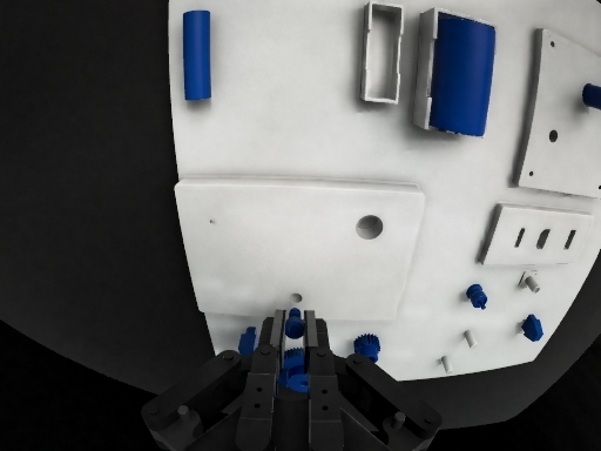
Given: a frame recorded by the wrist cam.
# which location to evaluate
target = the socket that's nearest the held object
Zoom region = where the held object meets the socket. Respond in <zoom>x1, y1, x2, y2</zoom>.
<zoom>230, 250, 350, 370</zoom>
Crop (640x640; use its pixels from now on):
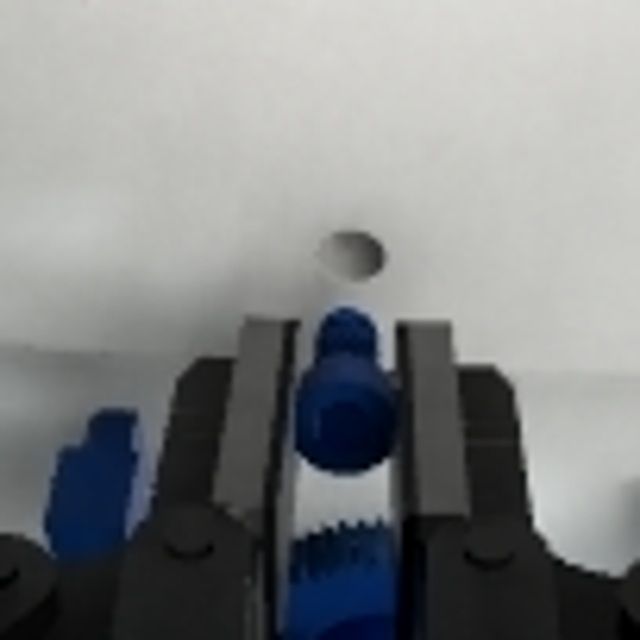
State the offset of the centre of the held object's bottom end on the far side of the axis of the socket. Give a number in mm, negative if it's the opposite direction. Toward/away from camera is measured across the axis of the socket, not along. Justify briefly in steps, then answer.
Leading end at [347, 336], socket at [350, 257]
Gap along the axis ≈ 6.1 mm
Pushed straight in, it lands at [350, 304]
Its miss has a component of 47.1 px away from the camera
Scale that way ≈ 5.4 px/mm
Offset = 47.1 / 5.4 = 8.7 mm
Final answer: 8.7
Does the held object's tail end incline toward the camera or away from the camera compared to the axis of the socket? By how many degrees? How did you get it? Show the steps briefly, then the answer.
If it were straight, the held object would be seen about 45° from end-on
It's seen about 23° from end-on
Its tail end leans 45 - 23 = 22° toward the camera, so its leading end points away from the camera
Final answer: Toward, 22 deg
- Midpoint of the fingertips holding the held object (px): [345, 416]
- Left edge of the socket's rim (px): [316, 254]
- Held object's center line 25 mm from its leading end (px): [345, 418]
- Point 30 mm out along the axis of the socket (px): [338, 426]
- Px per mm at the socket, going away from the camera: 5.5
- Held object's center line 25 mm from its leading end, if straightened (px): [337, 480]
